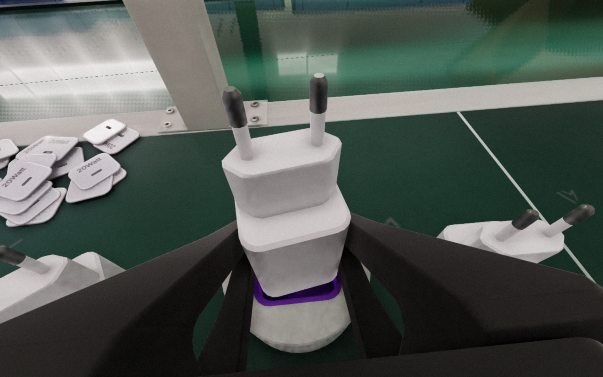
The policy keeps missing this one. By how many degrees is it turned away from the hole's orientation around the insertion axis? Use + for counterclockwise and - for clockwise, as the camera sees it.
9°

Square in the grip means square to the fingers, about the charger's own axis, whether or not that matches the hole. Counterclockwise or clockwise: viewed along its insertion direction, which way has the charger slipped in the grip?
It has slipped counterclockwise in the grip.

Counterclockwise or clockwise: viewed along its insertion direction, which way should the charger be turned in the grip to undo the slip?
It should be turned clockwise in the grip.

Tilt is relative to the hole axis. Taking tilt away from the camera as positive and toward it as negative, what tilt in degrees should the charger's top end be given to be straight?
-2°

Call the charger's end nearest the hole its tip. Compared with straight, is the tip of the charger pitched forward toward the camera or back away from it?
The tip is pitched forward toward the camera.
